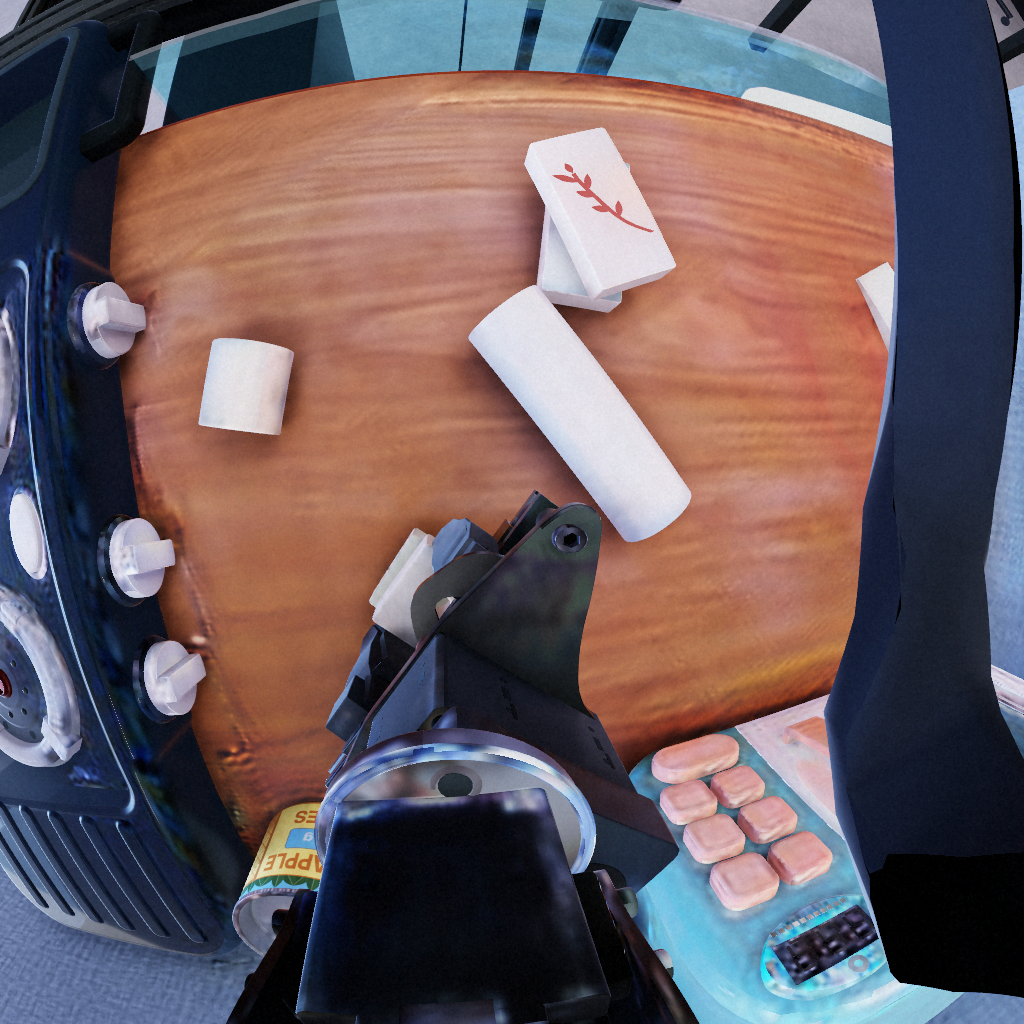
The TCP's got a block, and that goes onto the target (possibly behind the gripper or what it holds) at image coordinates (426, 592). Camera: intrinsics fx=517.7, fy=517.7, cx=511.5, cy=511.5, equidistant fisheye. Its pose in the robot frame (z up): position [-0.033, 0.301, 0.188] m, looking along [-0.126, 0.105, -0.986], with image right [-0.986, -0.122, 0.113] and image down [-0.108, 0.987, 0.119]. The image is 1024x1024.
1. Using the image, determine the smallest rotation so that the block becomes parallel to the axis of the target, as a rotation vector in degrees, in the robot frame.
[3, 1, 0]
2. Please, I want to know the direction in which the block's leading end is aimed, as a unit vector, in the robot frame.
[0.03, -0.05, -1.00]
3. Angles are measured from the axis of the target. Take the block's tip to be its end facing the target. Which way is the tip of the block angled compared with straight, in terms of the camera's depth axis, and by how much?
Toward the camera, 3°
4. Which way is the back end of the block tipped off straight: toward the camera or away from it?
The back end is tipped away from the camera.
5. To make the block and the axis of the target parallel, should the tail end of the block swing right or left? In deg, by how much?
left, 2 degrees
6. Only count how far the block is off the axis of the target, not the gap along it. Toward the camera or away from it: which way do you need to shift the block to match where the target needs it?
Away
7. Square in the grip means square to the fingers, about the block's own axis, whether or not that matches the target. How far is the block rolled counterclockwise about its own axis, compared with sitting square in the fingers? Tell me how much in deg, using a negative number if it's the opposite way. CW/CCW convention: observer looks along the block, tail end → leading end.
-1
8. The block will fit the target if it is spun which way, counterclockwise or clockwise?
counterclockwise
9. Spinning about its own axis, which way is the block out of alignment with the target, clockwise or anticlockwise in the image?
It's out clockwise.
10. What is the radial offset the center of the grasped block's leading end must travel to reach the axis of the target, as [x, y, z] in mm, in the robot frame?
[3.8, 0.5, 0.0]
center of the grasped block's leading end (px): (437, 593)
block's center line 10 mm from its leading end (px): (436, 603)
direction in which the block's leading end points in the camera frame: [-0.13, -0.18, 0.98]
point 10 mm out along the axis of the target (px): (424, 600)
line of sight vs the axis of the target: 16 degrees
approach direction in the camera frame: [-0.11, -0.12, 0.99]
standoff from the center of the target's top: 2.2 mm
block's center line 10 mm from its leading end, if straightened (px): (436, 602)
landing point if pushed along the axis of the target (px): (437, 591)
